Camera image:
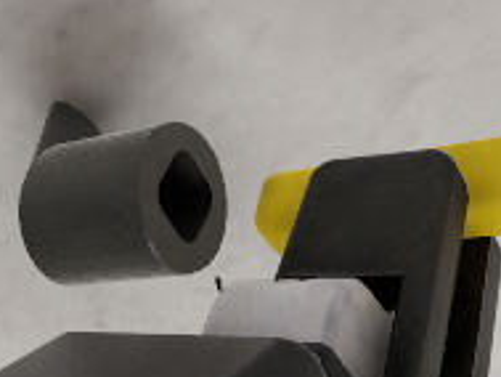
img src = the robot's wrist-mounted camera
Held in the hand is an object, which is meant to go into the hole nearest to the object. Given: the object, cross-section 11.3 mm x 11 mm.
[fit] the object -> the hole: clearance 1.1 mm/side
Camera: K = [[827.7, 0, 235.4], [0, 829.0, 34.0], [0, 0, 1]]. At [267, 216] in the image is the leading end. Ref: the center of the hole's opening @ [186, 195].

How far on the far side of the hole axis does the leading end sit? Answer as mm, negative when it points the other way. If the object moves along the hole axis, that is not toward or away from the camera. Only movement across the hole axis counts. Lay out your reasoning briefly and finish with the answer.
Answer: Leading end at [267, 216], hole at [186, 195]
Gap along the axis ≈ 16.9 mm
Pushed straight in, it lands at [182, 227]
Its miss has a component of 7.6 px towards the camera
Scale that way ≈ 3.42 px/mm
Offset = 7.6 / 3.42 = 2.2 mm
Answer: -2.2

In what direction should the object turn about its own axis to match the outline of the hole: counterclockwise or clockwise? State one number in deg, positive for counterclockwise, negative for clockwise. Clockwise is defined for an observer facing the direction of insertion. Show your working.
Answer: Across its leading end, its midline runs from [261, 245] to [273, 189]
Matched to the hole, that would run from [258, 241] to [276, 193]
So it's rolled about 11° counterclockwise
Answer: -11

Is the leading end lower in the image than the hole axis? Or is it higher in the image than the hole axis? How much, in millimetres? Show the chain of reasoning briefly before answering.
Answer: Leading end at [267, 216], hole at [186, 195]
Gap along the axis ≈ 16.9 mm
Pushed straight in, it lands at [182, 227]
Its miss has a component of 31.2 px down in the image
Scale that way ≈ 5.96 px/mm
Offset = 31.2 / 5.96 = 5.2 mm
Answer: 5.2 mm lower
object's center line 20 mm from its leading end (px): [384, 201]
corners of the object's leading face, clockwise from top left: [258, 171], [287, 207], [276, 263], [245, 227]
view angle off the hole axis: 55°
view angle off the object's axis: 60°
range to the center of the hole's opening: 14.6 cm
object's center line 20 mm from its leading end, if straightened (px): [383, 201]
